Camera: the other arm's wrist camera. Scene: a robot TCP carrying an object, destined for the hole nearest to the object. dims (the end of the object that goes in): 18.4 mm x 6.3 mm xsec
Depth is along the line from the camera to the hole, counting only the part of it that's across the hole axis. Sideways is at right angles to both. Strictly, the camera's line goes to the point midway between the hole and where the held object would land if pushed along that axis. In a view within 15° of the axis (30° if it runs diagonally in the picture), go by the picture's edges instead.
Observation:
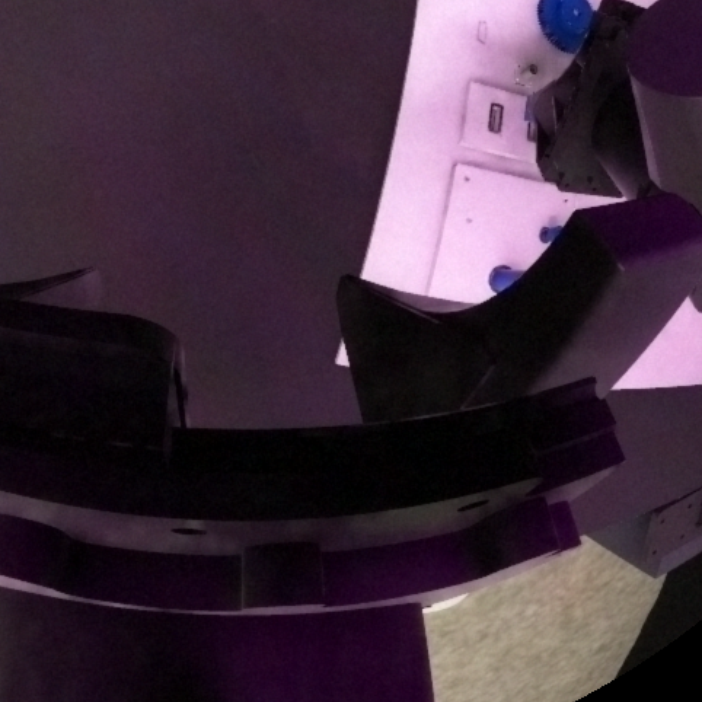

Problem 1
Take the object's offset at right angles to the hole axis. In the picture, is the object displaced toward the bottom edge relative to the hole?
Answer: Yes
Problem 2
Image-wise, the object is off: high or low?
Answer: Low
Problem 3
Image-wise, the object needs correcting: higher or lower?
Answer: Higher
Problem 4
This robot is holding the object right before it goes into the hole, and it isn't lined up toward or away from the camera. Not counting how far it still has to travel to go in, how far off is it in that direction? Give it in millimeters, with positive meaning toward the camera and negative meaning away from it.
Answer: -7.0 mm
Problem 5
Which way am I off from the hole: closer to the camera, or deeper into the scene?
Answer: Deeper into the scene.
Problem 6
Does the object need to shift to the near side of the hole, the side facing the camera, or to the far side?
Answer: near
